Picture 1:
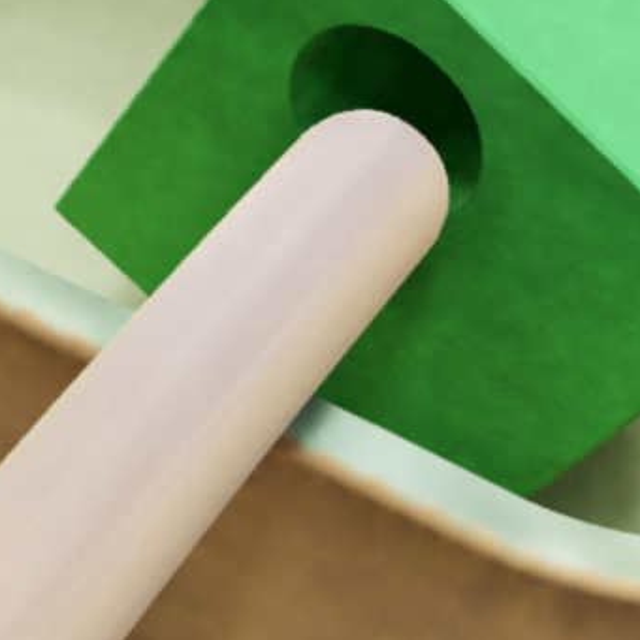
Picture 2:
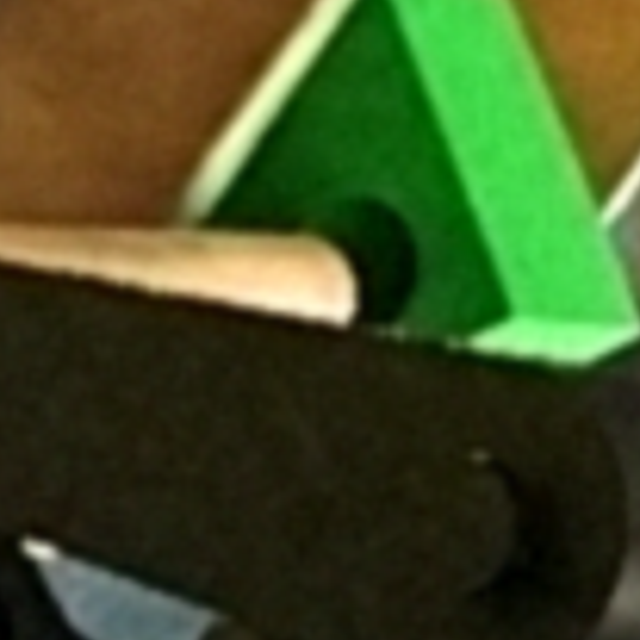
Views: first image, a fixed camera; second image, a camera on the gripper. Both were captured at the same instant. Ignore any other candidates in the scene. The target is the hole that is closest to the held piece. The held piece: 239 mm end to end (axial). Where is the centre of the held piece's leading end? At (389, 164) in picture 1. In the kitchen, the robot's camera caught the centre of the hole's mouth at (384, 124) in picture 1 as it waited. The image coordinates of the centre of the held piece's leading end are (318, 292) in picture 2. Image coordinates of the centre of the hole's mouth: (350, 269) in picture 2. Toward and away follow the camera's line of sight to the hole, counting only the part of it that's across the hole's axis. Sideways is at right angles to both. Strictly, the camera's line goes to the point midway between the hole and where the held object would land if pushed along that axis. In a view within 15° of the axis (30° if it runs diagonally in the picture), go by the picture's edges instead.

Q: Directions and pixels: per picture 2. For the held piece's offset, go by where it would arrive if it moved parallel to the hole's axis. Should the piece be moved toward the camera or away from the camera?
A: toward the camera

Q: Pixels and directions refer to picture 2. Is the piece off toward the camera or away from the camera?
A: away from the camera

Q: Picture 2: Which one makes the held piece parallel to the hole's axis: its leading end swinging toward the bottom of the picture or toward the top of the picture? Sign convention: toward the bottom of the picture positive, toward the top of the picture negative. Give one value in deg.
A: +5

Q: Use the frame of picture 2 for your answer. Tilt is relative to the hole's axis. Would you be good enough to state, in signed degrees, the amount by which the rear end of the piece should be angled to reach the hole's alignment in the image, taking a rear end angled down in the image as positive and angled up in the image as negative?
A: -5°

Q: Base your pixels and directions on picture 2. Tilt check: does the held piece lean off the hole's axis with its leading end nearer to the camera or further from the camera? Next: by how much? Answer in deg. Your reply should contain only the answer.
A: 0°

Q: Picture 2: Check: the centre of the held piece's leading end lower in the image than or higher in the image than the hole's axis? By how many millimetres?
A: 4 mm lower

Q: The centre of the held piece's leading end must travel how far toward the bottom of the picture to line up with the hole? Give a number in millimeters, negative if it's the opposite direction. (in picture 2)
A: -4
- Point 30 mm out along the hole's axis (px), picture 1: (210, 305)
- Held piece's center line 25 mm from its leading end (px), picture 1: (263, 321)
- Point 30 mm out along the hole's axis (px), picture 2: (229, 251)
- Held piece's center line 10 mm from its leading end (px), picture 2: (277, 293)
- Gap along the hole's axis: 6 mm
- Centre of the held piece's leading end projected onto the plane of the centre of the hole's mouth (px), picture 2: (339, 295)
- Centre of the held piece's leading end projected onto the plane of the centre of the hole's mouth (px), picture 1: (420, 131)
